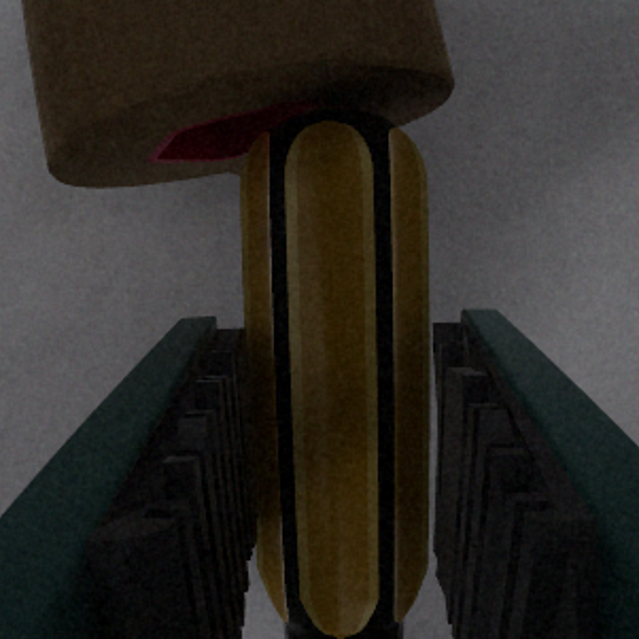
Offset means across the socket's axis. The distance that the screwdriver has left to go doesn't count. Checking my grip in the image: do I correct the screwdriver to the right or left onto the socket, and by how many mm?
Left, 9.5 mm
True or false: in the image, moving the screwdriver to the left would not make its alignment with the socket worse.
True
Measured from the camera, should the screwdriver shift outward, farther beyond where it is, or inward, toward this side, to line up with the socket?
Outward
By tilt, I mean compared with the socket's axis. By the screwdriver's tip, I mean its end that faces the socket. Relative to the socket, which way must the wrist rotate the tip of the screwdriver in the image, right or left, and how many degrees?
Left, 10 degrees
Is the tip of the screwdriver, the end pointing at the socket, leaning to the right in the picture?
Yes
